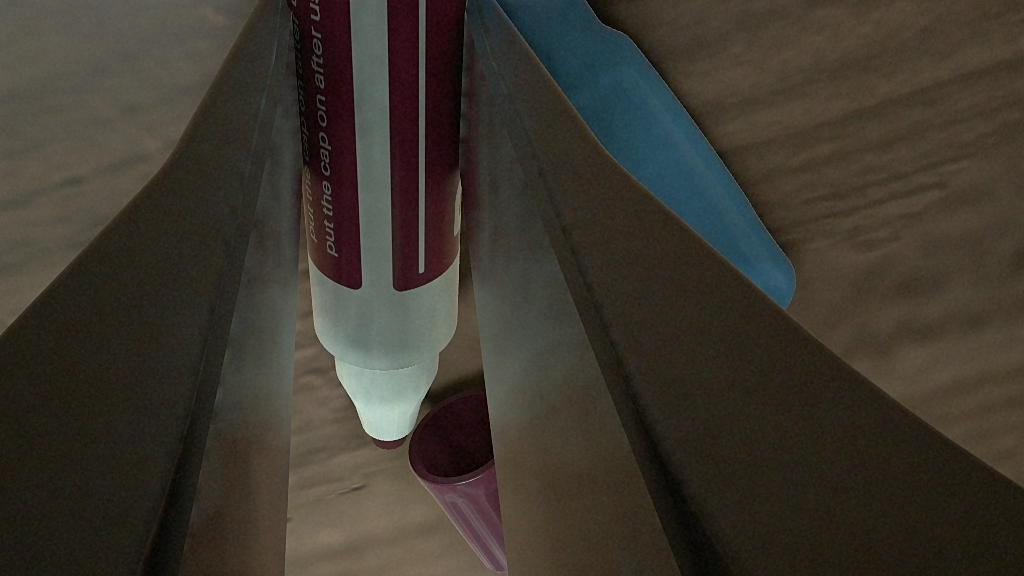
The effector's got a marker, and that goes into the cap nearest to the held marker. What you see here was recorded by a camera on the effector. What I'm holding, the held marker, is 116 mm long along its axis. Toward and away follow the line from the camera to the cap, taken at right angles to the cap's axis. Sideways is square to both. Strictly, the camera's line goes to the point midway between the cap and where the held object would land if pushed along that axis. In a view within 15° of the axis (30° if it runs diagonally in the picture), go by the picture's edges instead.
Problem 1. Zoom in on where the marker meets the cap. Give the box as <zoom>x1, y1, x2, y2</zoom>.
<zoom>230, 160, 620, 550</zoom>
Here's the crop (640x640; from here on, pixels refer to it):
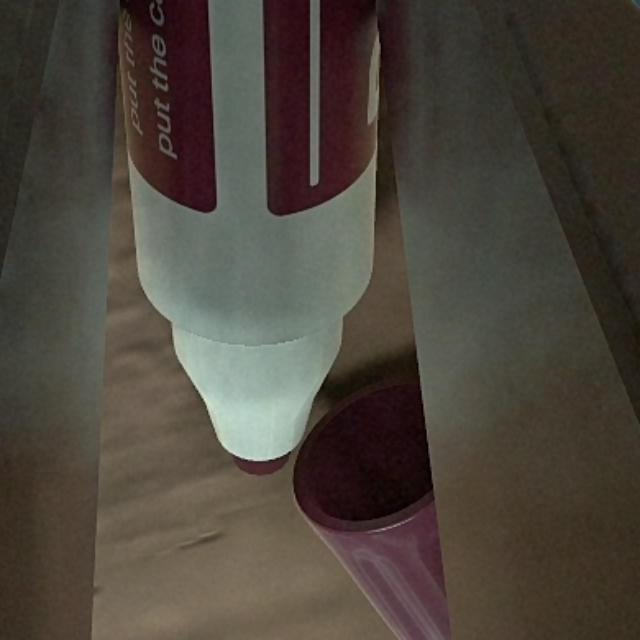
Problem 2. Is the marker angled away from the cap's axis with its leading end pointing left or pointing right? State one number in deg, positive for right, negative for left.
-20
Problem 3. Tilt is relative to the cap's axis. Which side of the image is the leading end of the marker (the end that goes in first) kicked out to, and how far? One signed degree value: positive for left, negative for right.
20°
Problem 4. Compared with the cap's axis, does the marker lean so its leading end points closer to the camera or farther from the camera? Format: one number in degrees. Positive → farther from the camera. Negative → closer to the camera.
15
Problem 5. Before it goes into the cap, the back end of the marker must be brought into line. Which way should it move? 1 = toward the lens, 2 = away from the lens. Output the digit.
2
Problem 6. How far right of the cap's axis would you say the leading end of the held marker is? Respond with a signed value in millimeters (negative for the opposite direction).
-8.9
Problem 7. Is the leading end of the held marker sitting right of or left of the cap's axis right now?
Left
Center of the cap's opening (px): [382, 450]
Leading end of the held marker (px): [261, 463]
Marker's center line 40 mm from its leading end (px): [251, 97]
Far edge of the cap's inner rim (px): [349, 404]
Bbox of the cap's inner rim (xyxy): [304, 385, 463, 520]
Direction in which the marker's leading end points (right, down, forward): [-0.06, 0.72, 0.69]
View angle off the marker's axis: 38 degrees
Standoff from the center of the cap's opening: 2.7 mm
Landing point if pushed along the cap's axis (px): [275, 483]
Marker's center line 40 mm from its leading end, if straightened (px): [14, 108]
